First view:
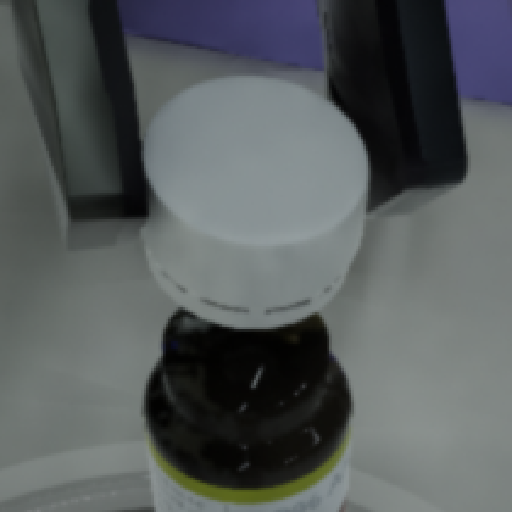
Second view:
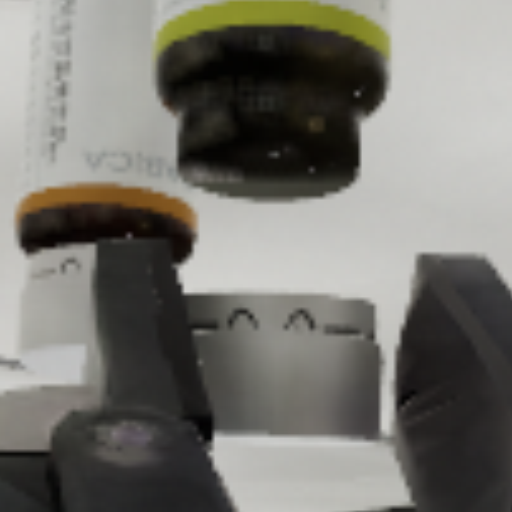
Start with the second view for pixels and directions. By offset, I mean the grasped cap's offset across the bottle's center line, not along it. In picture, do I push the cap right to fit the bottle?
No
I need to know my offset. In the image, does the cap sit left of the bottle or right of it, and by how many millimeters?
Right of it, 0.6 mm
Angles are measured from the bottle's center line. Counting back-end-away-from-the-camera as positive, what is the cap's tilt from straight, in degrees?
10 degrees
